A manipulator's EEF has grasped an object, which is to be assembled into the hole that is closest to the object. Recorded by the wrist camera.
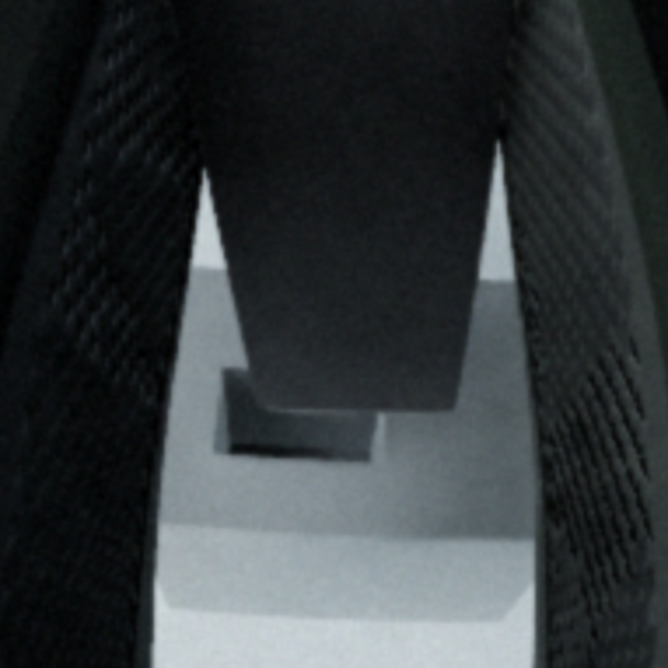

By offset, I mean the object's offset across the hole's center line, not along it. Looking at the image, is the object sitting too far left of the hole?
No
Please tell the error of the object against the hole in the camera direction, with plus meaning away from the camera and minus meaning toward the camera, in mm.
-4.9 mm
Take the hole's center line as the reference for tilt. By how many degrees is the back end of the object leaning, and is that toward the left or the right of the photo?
4°, toward the left.
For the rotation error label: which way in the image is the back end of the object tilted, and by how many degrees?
Left, 4°
